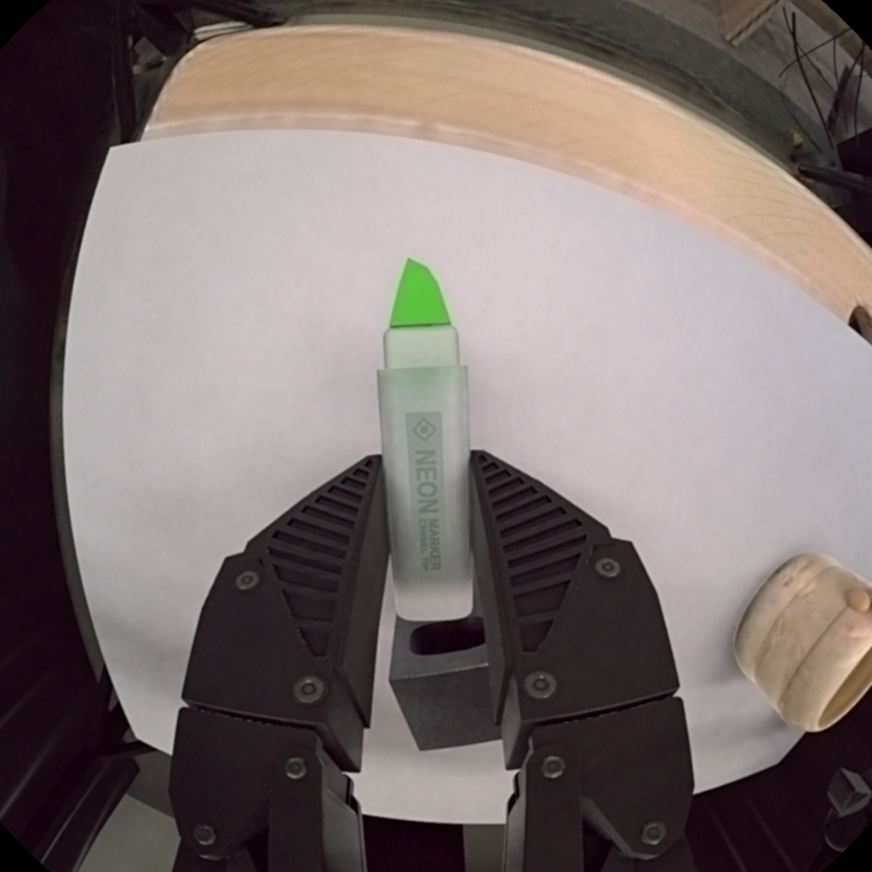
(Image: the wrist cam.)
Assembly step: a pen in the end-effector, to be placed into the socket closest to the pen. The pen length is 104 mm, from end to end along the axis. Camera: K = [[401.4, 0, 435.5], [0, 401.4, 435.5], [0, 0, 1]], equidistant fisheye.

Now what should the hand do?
Tilt the pen's rear end 9° to the left, pivoting on its leading end. Move the pen 2.6 mm to the right and 6.1 mm nearer to the camera. Then push it straight in.
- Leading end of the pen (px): (434, 610)
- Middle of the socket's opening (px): (449, 635)
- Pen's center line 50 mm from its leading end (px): (426, 458)
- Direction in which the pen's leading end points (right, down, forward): [0.04, 0.98, 0.19]
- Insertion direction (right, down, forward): [0.21, 0.96, 0.20]

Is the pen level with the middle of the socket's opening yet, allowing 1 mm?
No
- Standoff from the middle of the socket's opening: 6.8 mm
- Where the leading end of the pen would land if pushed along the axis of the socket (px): (438, 626)
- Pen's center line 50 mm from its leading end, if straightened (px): (396, 462)
